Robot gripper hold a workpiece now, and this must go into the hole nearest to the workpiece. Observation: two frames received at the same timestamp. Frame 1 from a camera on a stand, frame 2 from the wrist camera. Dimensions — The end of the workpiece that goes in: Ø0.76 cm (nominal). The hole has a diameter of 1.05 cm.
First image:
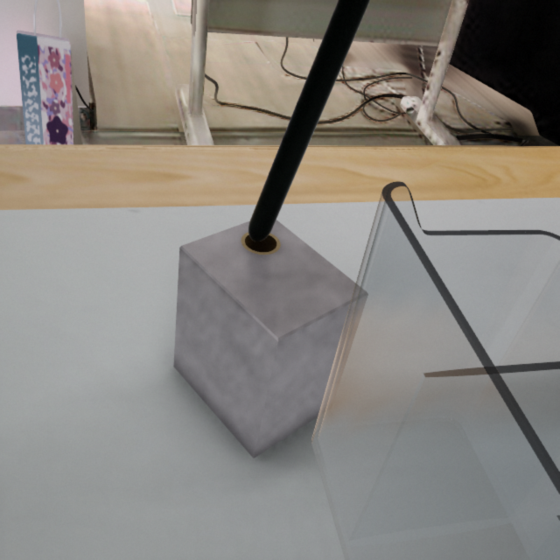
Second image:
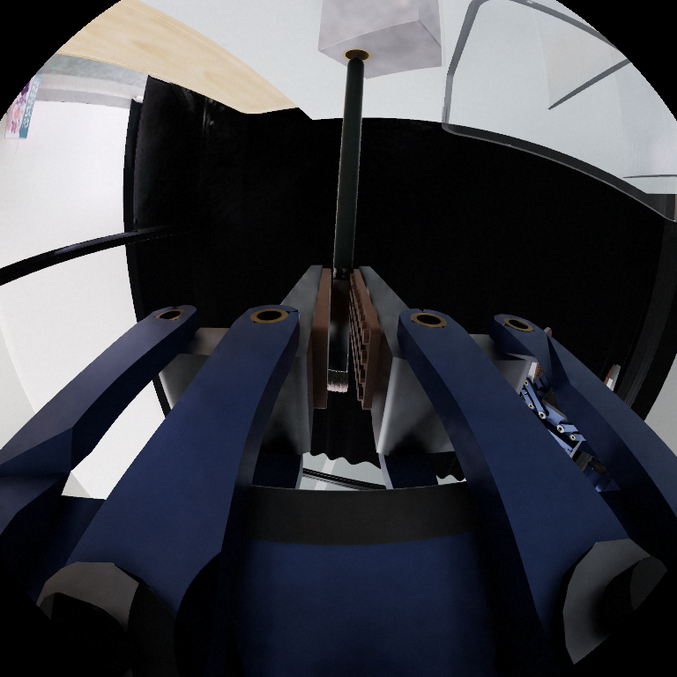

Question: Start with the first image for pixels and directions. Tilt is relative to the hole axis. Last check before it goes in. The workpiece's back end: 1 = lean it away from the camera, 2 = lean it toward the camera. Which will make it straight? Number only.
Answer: 2

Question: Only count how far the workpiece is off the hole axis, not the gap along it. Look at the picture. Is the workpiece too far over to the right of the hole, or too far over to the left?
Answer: left

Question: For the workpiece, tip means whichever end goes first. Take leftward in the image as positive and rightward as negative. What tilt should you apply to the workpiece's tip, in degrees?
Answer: -11°

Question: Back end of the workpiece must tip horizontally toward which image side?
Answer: Left

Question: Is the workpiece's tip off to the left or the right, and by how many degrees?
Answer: The left, 11°
